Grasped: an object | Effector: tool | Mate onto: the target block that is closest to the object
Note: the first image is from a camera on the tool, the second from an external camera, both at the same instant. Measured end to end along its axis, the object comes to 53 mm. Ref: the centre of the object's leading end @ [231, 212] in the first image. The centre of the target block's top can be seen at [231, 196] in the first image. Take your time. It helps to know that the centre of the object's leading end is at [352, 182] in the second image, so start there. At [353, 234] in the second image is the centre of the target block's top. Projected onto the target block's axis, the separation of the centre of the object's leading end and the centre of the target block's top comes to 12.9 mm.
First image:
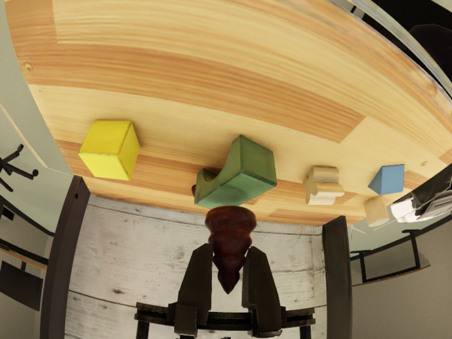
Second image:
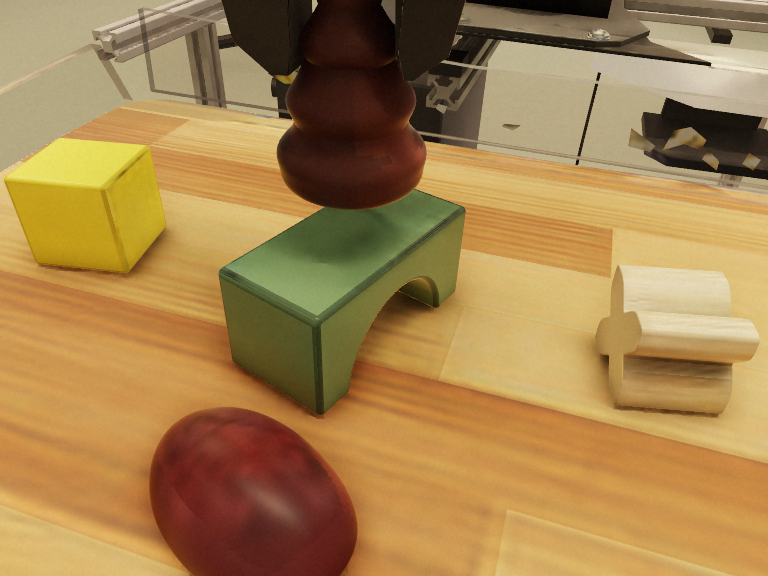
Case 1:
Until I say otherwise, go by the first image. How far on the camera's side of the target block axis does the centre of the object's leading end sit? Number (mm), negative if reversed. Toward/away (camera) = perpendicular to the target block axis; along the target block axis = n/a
2.2
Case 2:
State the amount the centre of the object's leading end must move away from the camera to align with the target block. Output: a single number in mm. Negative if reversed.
2.2
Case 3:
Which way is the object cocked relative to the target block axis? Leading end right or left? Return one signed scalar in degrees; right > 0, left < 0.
1
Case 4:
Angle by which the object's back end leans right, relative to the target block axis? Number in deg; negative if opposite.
-1
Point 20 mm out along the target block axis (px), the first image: [231, 223]
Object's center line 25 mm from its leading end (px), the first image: [229, 250]
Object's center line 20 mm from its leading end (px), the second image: [351, 97]
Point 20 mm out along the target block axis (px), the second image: [352, 157]
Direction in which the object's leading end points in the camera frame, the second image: [-0.02, 0.79, 0.61]
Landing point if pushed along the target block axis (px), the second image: [352, 229]
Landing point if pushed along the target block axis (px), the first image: [231, 195]
